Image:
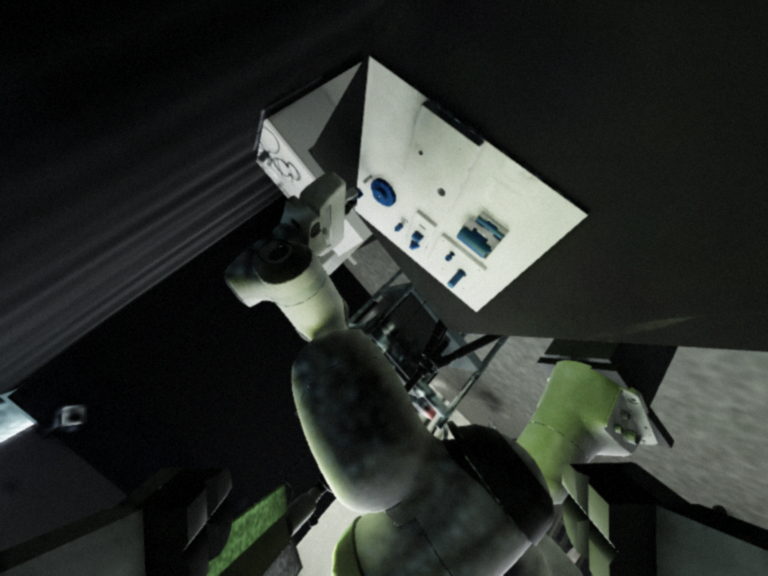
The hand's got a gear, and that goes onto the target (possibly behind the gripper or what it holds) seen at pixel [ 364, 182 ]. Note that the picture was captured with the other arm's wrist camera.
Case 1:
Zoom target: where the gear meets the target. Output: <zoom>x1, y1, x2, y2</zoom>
<zoom>310, 150, 410, 250</zoom>
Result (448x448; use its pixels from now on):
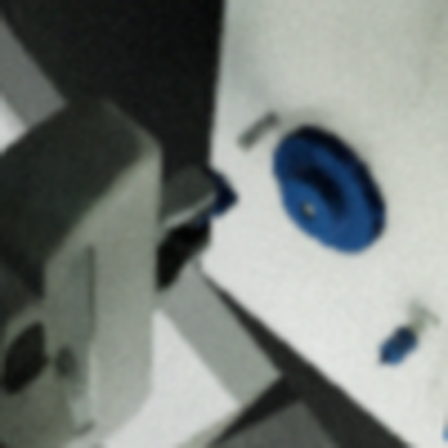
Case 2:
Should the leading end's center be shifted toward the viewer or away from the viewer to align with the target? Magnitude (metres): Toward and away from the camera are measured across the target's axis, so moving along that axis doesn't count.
Hard to tell from this view: somewhere between 0.0130 m toward and 0.0040 m away. I'd look again from closer, or from another side.
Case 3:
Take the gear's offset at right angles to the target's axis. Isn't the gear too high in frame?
No
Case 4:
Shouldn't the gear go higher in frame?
Yes
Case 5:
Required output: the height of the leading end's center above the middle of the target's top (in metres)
0.0198 m
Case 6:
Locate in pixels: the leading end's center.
(220, 186)
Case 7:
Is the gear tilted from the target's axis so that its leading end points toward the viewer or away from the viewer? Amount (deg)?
0 deg
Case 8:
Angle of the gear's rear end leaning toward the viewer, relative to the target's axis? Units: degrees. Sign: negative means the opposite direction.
0
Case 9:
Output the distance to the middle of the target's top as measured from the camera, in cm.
74.3 cm
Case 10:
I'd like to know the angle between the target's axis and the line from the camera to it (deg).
59 deg
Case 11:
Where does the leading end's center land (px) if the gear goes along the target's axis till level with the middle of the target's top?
(249, 162)
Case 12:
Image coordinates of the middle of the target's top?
(242, 144)
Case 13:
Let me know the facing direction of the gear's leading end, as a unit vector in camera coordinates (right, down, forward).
[0.65, -0.66, 0.37]
